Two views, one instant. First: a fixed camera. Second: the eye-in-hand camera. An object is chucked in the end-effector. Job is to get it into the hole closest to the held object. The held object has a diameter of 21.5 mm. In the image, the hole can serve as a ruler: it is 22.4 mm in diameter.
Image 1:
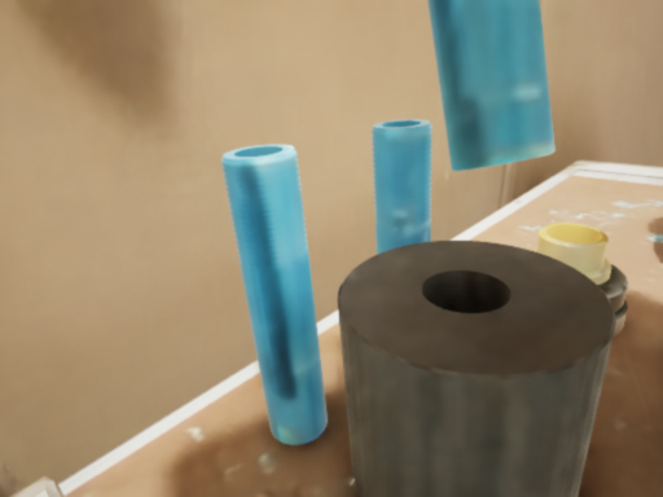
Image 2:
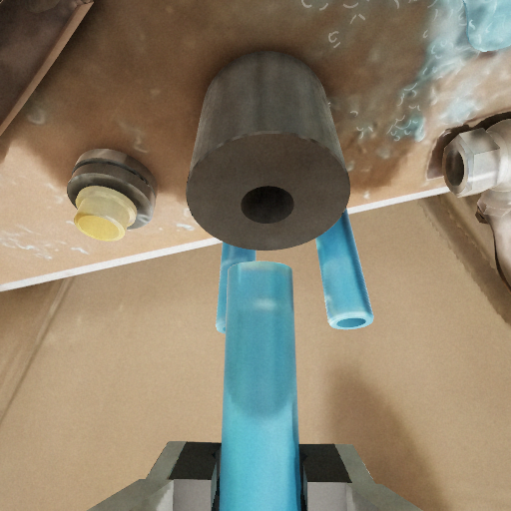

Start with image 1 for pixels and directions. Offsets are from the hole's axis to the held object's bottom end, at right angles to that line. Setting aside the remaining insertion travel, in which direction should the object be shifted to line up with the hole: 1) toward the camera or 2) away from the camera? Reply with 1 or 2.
2
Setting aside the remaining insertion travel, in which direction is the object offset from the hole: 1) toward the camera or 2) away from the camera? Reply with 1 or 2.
1
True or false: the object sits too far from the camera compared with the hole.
False
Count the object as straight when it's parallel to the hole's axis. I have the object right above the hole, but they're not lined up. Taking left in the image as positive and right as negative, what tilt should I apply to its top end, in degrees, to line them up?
-11°
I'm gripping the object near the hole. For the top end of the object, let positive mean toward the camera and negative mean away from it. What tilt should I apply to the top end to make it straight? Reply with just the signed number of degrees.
11
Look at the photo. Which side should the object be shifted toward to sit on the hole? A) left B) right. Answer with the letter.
A
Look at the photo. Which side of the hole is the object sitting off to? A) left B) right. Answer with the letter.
B
